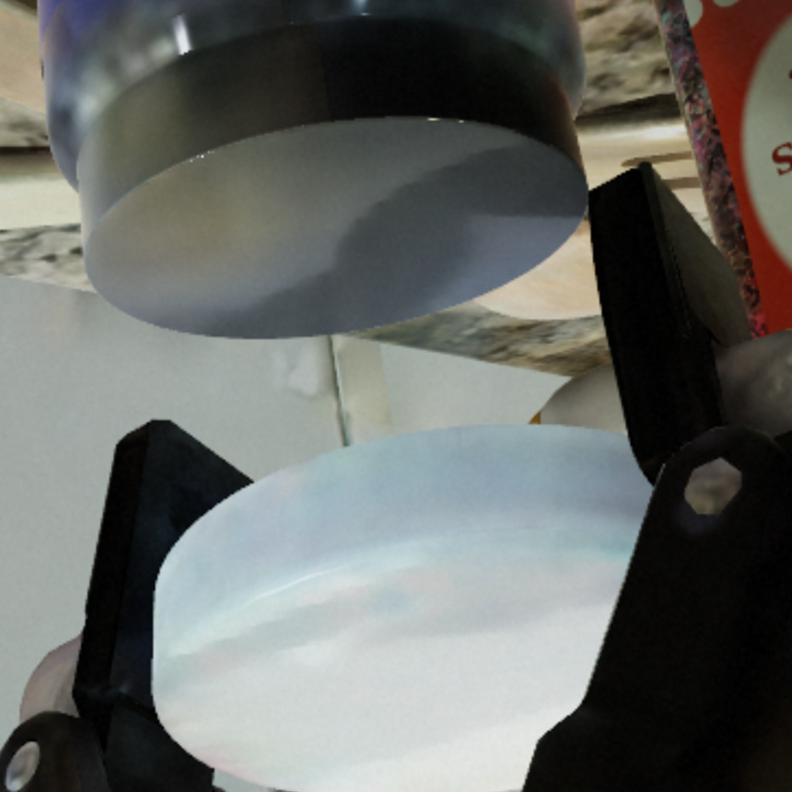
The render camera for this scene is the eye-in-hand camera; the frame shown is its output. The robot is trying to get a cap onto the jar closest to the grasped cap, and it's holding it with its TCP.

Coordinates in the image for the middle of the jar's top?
(342, 250)
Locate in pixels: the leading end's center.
(462, 592)
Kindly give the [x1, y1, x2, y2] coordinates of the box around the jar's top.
[84, 121, 592, 341]
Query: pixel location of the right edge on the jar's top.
(592, 209)
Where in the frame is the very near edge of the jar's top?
(315, 127)
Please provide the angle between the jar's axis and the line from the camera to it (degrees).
66°
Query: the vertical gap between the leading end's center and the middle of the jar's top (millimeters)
39.7 mm
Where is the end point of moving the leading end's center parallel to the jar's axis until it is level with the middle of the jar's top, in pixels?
(404, 261)
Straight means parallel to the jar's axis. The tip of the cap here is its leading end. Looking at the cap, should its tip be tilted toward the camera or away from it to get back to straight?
toward
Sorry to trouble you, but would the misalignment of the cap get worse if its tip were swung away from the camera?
Yes
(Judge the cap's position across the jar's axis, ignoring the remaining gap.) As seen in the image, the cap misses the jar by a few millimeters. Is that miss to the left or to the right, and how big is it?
To the right, 7.0 mm
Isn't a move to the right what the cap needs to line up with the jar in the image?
No
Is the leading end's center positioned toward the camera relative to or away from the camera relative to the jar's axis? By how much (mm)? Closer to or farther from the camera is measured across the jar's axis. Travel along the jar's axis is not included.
away, 6.2 mm
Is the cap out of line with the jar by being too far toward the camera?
No
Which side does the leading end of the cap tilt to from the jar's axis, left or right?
right
